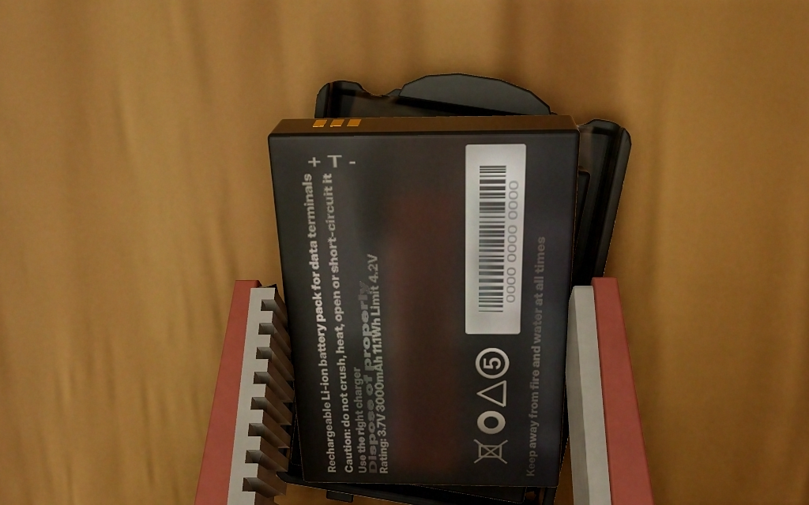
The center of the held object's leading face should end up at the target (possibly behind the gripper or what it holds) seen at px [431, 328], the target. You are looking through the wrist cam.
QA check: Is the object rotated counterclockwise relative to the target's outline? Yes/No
Yes
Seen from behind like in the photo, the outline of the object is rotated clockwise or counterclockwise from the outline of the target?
counterclockwise
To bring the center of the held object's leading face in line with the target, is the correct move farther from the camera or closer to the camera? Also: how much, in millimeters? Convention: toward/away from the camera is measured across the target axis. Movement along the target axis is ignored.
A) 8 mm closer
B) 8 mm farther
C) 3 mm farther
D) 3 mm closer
B
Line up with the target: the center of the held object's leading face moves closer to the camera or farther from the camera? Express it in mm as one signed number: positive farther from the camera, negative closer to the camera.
8
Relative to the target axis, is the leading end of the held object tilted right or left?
left
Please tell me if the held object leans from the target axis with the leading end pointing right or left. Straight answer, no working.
left
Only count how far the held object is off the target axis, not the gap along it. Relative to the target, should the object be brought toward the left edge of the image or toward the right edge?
It should be brought toward the right edge.
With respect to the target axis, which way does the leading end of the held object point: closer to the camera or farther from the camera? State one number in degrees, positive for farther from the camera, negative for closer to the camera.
-10
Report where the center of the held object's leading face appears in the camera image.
[428, 300]
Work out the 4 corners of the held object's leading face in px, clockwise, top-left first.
[279, 117], [572, 113], [553, 453], [312, 449]
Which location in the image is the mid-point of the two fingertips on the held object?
[425, 304]
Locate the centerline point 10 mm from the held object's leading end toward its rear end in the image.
[425, 326]
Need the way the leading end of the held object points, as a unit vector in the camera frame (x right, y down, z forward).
[0.07, -0.41, 0.91]
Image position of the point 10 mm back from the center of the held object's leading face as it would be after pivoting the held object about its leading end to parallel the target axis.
[425, 317]
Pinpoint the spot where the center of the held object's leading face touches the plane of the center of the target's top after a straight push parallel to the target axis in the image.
[429, 290]
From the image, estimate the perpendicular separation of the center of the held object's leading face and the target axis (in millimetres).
8 mm
